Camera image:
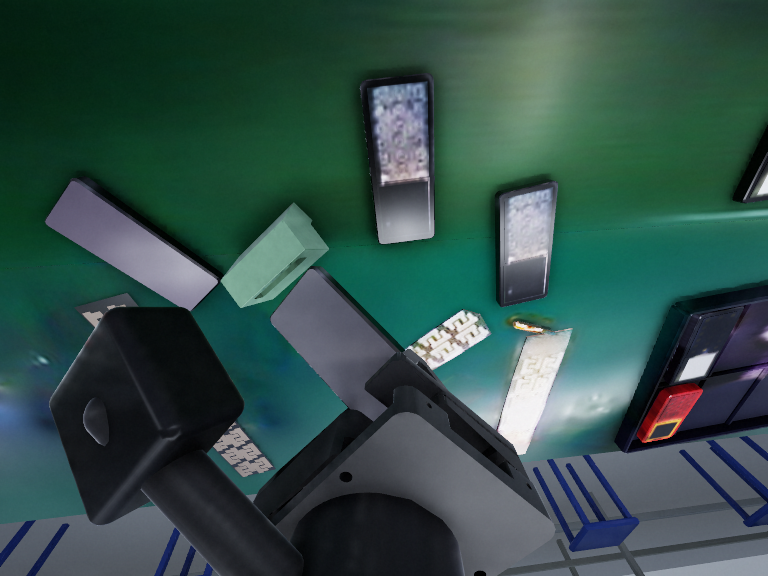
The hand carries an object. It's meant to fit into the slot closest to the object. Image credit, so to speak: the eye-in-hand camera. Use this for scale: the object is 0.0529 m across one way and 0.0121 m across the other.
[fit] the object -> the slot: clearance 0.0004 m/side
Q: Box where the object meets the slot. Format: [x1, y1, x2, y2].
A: [150, 180, 420, 450]
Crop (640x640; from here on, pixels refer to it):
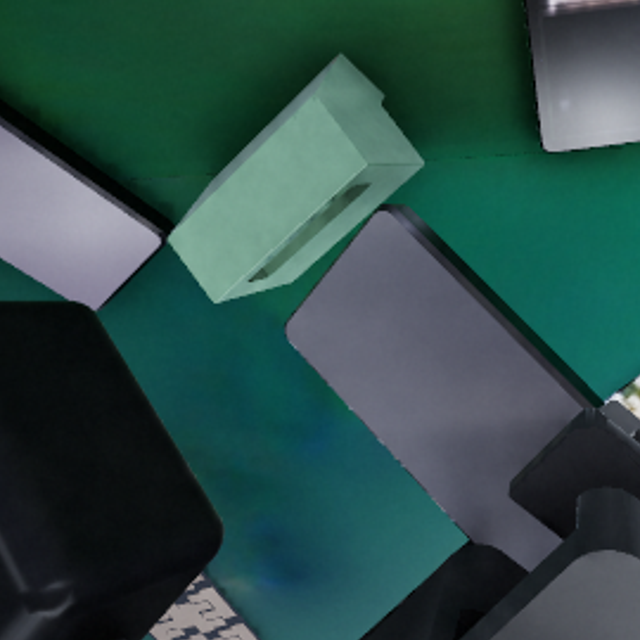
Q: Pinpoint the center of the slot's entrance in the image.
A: (308, 233)
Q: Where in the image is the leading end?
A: (338, 264)
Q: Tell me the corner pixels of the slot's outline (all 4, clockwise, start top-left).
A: (244, 283), (353, 184), (373, 183), (268, 277)
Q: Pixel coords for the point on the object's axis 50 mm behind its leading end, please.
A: (455, 387)
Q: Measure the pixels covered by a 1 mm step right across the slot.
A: 3.1
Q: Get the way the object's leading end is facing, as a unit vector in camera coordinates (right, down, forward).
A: [-0.71, -0.69, 0.17]
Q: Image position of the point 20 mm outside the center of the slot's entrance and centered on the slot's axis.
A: (344, 281)
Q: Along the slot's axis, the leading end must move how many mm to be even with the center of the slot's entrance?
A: 20.8 mm
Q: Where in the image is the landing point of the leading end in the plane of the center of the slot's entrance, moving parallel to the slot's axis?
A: (295, 208)
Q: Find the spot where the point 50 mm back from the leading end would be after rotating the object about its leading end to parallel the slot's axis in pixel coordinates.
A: (440, 402)
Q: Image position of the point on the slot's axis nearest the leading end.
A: (345, 283)
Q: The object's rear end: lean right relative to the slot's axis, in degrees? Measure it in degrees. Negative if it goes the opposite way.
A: 6.4
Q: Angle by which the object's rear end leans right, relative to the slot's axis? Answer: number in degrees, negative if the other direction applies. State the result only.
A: 6.4
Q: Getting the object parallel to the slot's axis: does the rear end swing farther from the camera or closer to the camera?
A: Farther
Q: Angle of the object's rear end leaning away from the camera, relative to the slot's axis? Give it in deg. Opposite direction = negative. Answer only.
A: -9.0
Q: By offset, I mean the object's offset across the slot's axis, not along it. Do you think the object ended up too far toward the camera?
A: Yes
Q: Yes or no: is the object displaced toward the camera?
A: Yes
